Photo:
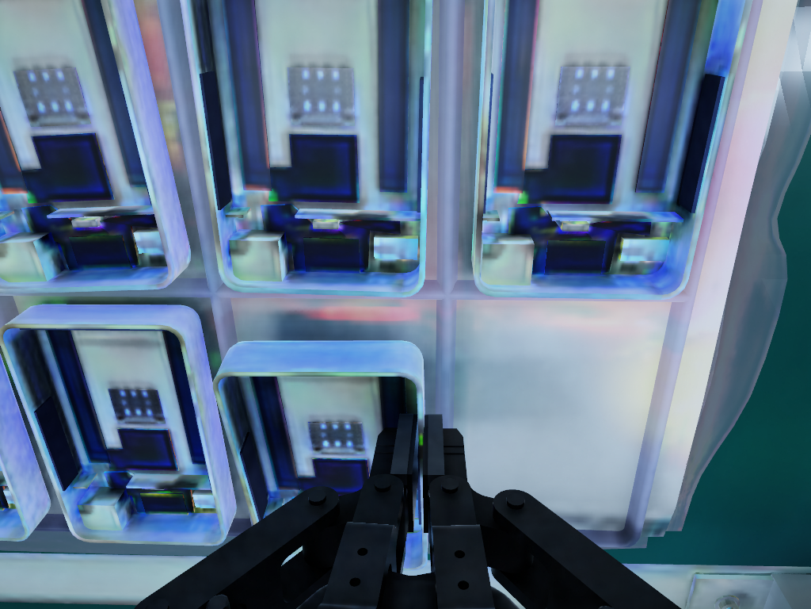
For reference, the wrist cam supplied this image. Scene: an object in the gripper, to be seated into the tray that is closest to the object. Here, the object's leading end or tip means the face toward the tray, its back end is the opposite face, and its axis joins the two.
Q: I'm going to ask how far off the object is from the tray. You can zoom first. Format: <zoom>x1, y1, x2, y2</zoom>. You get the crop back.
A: <zoom>140, 149, 600, 609</zoom>
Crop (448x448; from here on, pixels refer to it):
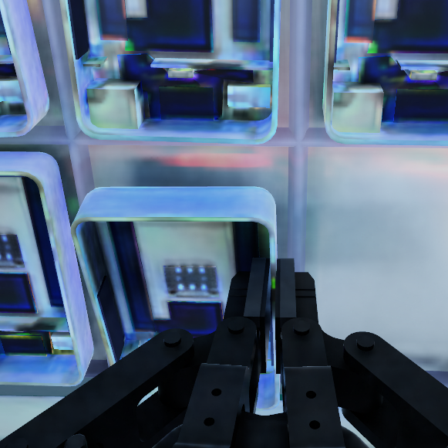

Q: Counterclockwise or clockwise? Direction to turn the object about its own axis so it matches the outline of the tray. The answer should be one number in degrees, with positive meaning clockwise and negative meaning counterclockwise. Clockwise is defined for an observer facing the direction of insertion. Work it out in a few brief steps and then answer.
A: Across its leading end, its midline runs from (113, 288) to (276, 290)
Matched to the tray, that would run from (112, 287) to (276, 291)
So it's rolled about 1° counterclockwise
=> 1

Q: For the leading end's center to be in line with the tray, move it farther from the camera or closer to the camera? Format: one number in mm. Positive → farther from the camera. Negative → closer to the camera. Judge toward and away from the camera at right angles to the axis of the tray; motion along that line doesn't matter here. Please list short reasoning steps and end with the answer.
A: Leading end at (194, 289), tray at (194, 274)
Gap along the axis ≈ 8.6 mm
Pushed straight in, it lands at (197, 275)
Its miss has a component of 0.6 px farther from the camera
Scale that way ≈ 1.91 px/mm
Offset = 0.6 / 1.91 = 0.3 mm
=> -0.3

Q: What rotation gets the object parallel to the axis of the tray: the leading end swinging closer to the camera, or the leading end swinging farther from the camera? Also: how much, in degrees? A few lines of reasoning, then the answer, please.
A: If it were straight, the object would be seen about 41° from end-on
It's seen about 48° from end-on
Its back end leans 48 - 41 = 7° farther from the camera, so its leading end points closer to the camera
=> 7 degrees farther

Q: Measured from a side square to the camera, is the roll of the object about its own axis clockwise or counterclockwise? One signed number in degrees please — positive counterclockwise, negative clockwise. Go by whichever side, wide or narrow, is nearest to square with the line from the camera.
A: 13

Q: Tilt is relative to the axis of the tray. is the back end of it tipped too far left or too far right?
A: right
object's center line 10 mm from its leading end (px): (190, 308)
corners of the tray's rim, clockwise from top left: (75, 144), (295, 146), (291, 380), (115, 375)
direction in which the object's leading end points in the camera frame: [0.05, -0.56, 0.83]
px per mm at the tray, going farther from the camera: 1.9
